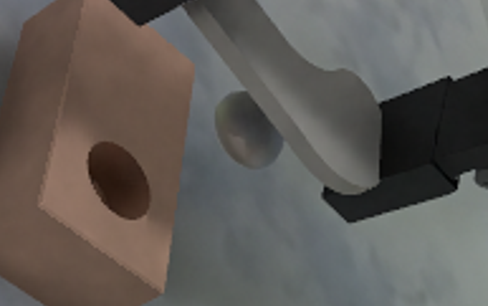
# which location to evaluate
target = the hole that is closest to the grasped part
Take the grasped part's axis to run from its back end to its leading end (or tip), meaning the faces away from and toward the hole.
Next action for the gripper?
Move the grasped part 3 mm toward the top of the picture and 1 mm further from the camera. Then slide it straight in.
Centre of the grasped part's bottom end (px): (230, 140)
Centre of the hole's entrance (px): (119, 180)
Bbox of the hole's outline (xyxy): [87, 141, 150, 220]
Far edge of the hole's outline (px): (141, 167)
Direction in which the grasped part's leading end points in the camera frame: [-0.77, 0.41, 0.48]
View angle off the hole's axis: 54 degrees
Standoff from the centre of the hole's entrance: 23 mm
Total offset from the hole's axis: 4 mm
